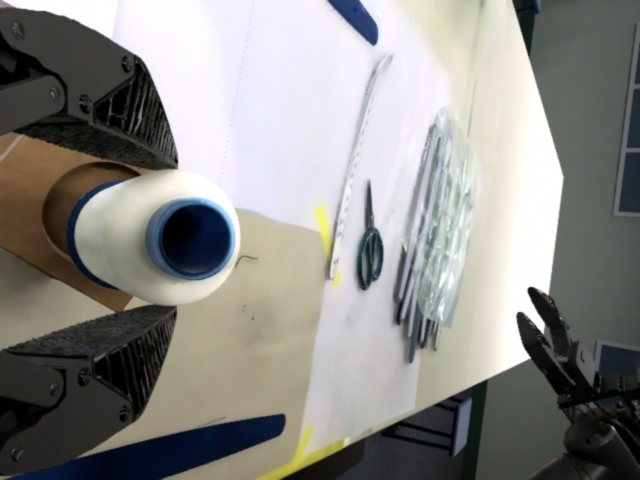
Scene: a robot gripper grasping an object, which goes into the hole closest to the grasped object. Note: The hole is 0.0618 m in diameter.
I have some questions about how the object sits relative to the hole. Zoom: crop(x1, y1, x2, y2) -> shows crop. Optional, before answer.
crop(0, 120, 330, 450)
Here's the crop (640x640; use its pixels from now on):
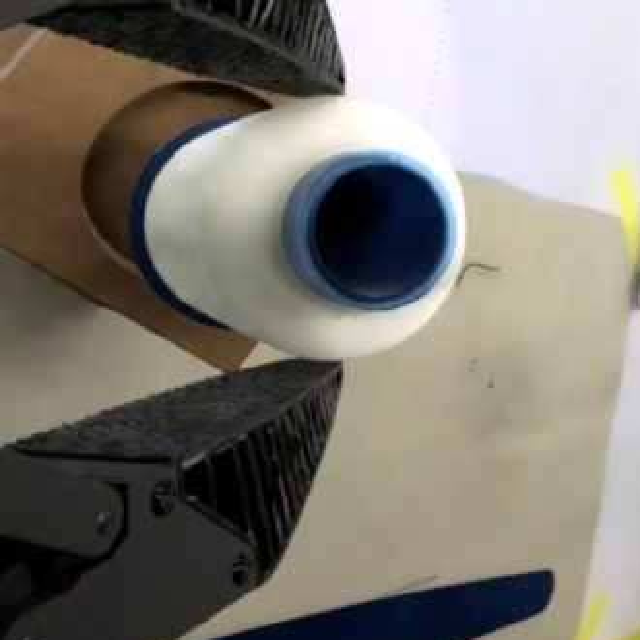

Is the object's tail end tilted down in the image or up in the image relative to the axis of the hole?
up

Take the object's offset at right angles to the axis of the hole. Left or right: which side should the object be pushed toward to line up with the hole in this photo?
left

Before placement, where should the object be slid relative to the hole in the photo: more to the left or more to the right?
It should be slid more to the left.

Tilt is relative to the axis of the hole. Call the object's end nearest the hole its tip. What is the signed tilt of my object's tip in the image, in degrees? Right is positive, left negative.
-3.1°

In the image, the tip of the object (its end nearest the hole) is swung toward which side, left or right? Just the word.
left

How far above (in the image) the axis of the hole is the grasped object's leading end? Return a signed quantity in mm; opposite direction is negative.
-5.7

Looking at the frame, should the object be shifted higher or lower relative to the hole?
Higher

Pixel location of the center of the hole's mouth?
[204, 188]

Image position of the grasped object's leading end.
[246, 223]

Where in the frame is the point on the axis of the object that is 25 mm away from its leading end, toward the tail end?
[267, 224]

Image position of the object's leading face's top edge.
[228, 118]

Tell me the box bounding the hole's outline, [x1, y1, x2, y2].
[81, 81, 312, 290]

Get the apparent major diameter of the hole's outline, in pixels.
231

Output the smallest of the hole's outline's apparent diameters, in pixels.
209

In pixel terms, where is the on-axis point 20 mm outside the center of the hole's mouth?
[215, 203]

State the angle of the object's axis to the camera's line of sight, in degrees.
11.4

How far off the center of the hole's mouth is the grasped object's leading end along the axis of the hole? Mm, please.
Can't tell exactly when looking along the axis: roughly 15 to 46 mm. A look from the side would settle it.

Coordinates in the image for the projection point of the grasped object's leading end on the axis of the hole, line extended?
[217, 206]

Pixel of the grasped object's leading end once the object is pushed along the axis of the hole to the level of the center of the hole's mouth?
[231, 204]
